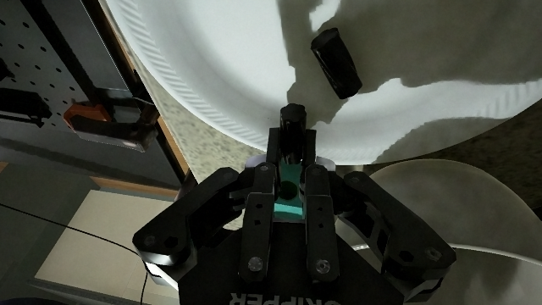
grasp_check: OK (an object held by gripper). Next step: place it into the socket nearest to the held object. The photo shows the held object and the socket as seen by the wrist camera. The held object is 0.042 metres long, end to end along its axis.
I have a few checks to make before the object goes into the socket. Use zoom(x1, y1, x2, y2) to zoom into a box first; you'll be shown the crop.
zoom(220, 70, 370, 220)
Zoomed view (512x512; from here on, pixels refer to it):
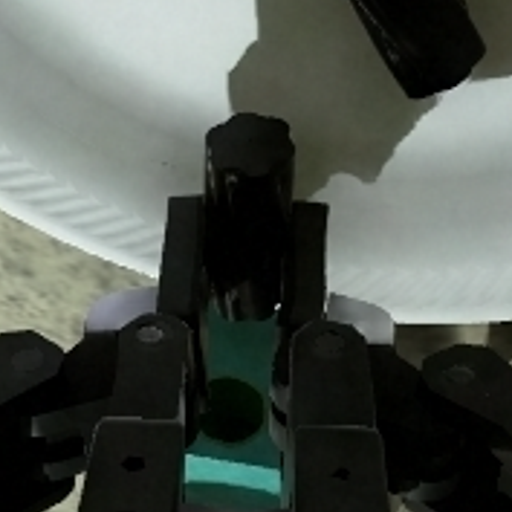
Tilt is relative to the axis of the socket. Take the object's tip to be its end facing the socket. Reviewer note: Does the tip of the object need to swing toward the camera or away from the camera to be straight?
The tip needs to swing 4° away from the camera.
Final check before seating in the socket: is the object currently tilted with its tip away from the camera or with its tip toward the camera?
It is tilted with its tip 4° toward the camera.
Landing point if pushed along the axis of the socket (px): (247, 394)
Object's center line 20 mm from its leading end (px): (245, 227)
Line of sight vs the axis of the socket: 30°
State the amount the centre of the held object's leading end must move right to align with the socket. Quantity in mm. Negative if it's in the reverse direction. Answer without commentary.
-5
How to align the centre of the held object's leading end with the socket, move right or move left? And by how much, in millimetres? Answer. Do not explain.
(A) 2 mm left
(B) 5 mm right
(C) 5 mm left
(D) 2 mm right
C
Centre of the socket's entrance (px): (228, 408)
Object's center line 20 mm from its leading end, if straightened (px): (244, 232)
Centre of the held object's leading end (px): (245, 296)
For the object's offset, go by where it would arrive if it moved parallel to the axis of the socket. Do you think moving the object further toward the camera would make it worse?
No
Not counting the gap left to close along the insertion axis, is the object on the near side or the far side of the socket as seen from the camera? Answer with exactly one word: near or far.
far
